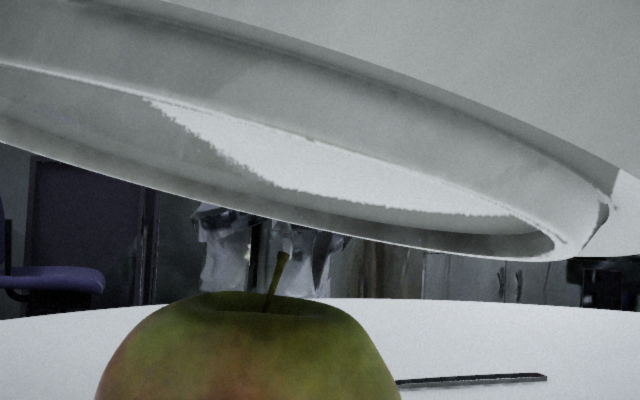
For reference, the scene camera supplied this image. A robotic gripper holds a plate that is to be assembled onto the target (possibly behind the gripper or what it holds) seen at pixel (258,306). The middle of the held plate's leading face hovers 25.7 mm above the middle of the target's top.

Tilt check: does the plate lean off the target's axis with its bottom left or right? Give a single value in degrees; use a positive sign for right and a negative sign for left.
-10.8
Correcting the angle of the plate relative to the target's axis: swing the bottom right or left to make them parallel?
Right
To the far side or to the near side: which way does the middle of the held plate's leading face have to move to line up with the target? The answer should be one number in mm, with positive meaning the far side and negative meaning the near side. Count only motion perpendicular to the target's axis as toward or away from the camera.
2.2
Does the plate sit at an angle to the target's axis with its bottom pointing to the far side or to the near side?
Near side
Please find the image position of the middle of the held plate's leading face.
(232, 187)
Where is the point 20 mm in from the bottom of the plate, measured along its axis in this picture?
(254, 99)
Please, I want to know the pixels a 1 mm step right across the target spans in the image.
4.6
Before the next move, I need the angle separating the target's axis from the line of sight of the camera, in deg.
81.7
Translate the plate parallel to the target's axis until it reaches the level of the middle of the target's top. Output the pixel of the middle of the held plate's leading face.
(224, 306)
